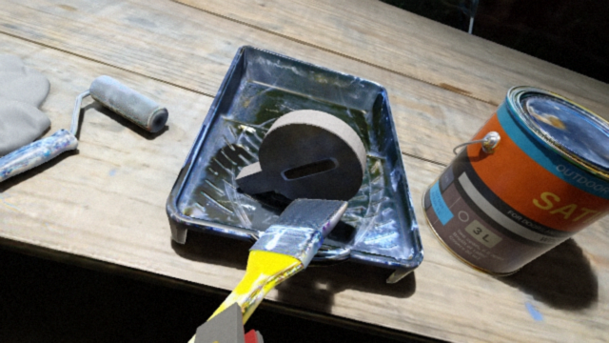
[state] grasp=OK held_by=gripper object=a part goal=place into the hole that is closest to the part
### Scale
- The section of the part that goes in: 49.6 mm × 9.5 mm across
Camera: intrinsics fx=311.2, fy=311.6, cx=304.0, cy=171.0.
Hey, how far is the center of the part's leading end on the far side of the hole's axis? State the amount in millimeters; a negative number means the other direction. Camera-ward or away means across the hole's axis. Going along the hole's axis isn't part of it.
+2
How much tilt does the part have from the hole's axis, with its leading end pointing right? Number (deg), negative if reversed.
+13
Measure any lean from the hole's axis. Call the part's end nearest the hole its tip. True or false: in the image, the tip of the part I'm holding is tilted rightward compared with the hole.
True
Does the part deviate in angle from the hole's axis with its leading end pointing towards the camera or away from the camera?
away
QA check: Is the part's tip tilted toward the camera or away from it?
The tip is tilted 3° away from the camera.
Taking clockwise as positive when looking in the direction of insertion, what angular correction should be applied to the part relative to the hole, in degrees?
-9°
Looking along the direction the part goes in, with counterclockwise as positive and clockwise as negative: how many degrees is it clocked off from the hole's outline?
-9°
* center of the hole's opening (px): (308, 169)
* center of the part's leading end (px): (321, 201)
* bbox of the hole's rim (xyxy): [284, 159, 334, 179]
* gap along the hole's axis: 27 mm
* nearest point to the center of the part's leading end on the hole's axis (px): (299, 190)
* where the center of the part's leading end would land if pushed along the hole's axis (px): (329, 179)
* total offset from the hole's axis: 20 mm
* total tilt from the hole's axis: 14 degrees
